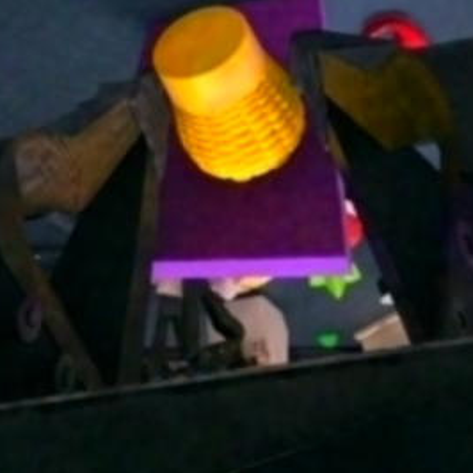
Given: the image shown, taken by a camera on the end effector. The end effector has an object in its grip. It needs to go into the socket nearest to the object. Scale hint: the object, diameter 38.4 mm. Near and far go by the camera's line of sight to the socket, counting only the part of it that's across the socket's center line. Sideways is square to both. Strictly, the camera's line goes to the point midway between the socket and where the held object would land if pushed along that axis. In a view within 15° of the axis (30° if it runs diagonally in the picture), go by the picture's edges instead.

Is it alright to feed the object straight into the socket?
No. Move the object 10.6 mm farther from the camera. Then slide it straight in.
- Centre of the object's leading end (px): (245, 128)
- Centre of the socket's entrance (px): (246, 129)
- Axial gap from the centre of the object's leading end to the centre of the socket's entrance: 14.0 mm
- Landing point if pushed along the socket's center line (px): (258, 150)
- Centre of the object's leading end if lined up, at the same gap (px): (233, 106)
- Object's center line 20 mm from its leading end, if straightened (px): (224, 89)
